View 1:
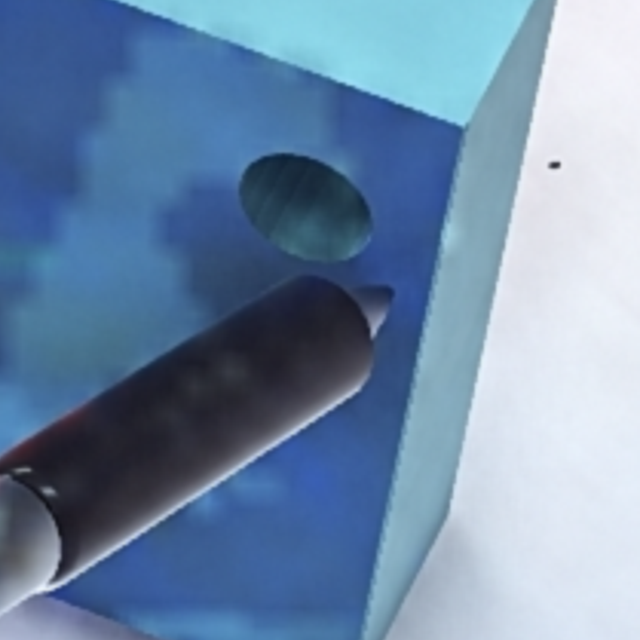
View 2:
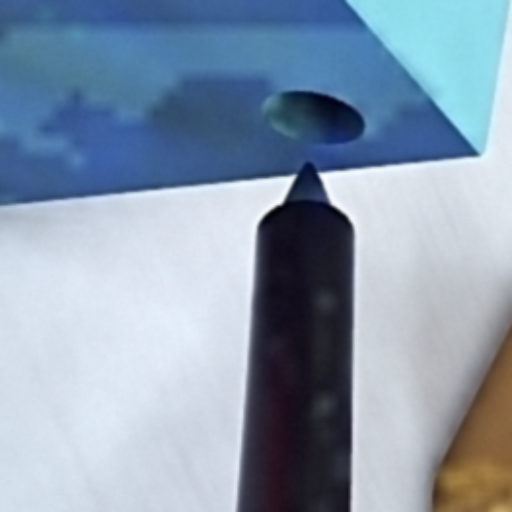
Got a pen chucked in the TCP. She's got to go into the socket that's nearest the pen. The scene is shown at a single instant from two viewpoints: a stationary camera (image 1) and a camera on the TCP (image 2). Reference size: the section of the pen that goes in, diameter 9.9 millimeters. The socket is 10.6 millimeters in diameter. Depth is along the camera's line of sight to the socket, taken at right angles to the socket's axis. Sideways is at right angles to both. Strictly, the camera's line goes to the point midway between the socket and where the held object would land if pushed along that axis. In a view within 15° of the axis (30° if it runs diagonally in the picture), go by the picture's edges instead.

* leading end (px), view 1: (388, 291)
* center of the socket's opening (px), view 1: (305, 208)
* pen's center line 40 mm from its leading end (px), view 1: (105, 472)
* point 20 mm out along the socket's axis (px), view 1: (207, 386)
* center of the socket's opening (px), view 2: (313, 118)
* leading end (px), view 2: (308, 165)
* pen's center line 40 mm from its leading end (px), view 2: (295, 464)
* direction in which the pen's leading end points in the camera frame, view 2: [-0.08, -0.58, 0.81]
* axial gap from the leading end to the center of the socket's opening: 0.8 mm
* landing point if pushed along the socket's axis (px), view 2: (310, 159)
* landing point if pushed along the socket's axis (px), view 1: (392, 285)

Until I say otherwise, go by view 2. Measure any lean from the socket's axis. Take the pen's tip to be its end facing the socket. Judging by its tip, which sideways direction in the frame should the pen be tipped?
Right

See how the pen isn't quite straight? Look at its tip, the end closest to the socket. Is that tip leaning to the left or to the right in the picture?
Left

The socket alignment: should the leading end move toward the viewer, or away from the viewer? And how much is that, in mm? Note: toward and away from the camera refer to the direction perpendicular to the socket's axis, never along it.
toward, 8.9 mm

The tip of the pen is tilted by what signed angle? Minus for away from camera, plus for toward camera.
-22°

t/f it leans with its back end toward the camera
true

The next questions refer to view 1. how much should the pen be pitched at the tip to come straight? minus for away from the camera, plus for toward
+15°

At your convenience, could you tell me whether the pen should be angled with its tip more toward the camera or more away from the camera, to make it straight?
Toward
